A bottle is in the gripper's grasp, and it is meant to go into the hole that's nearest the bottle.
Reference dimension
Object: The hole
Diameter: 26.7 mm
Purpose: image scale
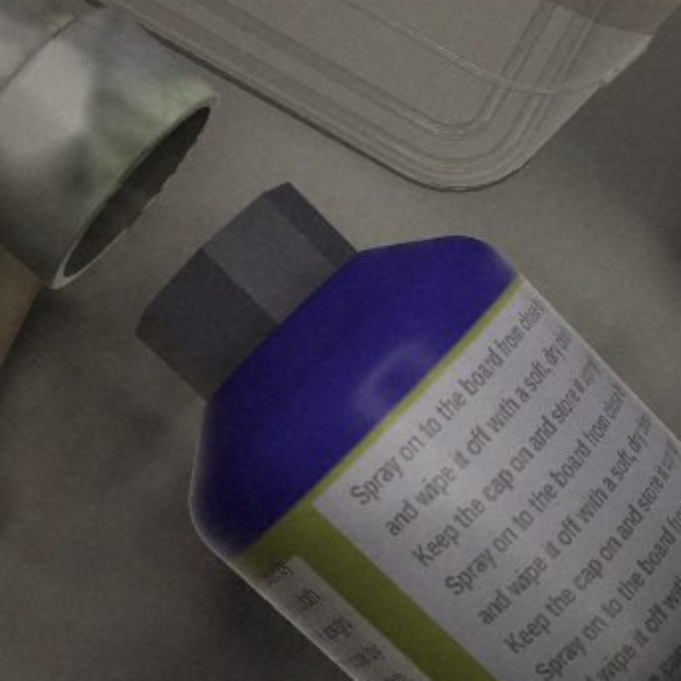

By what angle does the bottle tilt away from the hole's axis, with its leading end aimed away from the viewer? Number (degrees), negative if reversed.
4
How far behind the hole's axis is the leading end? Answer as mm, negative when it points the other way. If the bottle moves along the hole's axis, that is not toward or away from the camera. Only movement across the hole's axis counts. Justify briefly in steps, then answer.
Leading end at (211, 257), hole at (137, 192)
Gap along the axis ≈ 11.7 mm
Pushed straight in, it lands at (130, 189)
Its miss has a component of 7.0 px toward the viewer
Scale that way ≈ 1.2 px/mm
Offset = 7.0 / 1.2 = 5.8 mm
=> -5.8
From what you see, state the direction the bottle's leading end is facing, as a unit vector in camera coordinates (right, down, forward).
[-0.69, -0.69, -0.21]
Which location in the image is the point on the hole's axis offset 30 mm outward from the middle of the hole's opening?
(332, 354)
